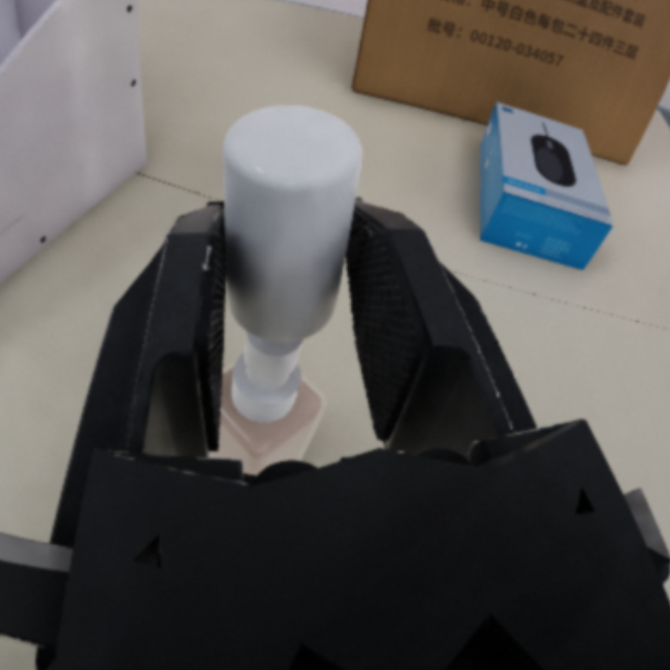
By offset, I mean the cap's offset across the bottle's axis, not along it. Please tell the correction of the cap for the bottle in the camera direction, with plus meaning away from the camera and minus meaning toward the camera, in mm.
+2 mm
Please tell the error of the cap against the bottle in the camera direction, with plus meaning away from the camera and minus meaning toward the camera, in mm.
-2 mm
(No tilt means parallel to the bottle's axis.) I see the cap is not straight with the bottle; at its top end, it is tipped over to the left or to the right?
It is tipped to the left.
